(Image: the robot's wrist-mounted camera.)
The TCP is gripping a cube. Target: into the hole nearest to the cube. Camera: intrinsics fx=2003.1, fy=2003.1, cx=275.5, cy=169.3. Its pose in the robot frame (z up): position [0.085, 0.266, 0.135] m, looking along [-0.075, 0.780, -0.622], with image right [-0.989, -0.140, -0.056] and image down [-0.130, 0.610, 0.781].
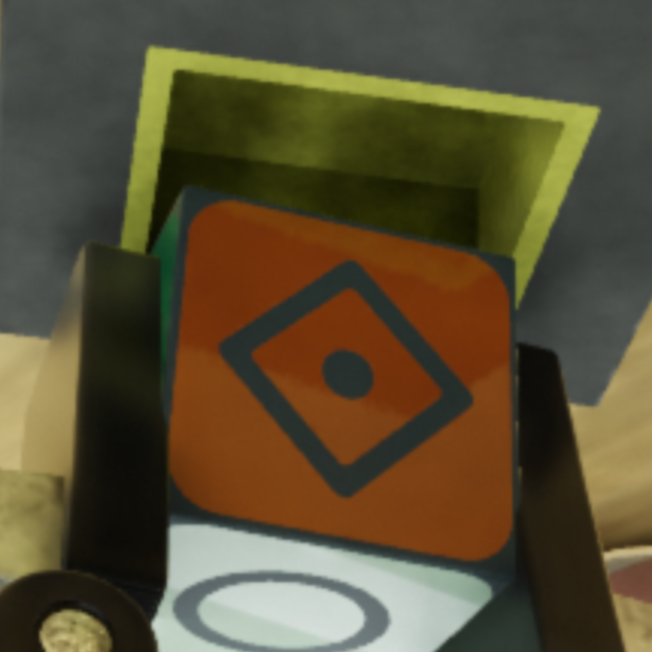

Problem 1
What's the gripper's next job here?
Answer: Tilt the cube's rear end 3° toward the viewer, pivoting on its leading end. Roll it 10° anticlockwise, as seen from its rear end. Move the cube 3 mm to the right and 8 mm toward the viewer. Then push it straight in.

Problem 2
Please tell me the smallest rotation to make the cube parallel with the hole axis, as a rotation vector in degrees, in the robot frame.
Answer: [3, 1, 0]

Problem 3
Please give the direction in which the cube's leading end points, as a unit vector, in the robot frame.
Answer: [0.01, -0.06, -1.00]

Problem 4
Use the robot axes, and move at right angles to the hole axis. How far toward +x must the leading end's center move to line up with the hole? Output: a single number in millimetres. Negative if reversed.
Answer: -2
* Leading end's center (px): x=299, y=304
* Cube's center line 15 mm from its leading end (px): x=290, y=456
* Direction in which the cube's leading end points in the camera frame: [0.05, -0.82, 0.57]
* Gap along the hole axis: 4 mm
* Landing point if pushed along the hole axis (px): x=301, y=268
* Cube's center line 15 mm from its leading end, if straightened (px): x=290, y=451
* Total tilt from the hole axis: 3°
